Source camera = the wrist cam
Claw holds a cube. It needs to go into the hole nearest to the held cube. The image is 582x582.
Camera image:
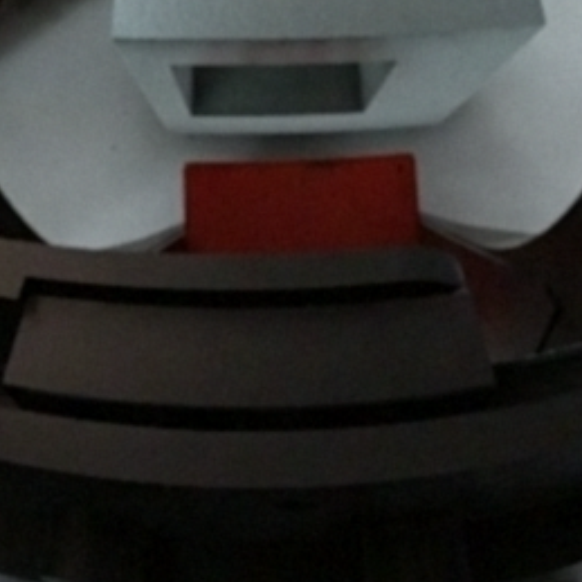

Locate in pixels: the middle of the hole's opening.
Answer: (280, 94)

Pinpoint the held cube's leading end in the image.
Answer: (299, 162)

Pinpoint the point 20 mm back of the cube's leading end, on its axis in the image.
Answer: (302, 239)

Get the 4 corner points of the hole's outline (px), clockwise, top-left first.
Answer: (168, 64), (398, 59), (363, 113), (190, 116)

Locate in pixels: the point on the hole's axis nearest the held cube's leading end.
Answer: (283, 162)

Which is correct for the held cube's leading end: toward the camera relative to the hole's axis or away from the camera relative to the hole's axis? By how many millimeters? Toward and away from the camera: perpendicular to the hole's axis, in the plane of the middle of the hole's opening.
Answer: Can't tell exactly from this view: probably between 8.0 mm toward and 2.0 mm away. I'd look again from closer, or from another side.

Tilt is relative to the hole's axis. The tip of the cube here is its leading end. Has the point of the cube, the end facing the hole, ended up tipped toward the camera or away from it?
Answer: Toward the camera

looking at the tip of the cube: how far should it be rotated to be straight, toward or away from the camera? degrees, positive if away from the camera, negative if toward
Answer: +8°

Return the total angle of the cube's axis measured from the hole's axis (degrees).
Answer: 8 deg
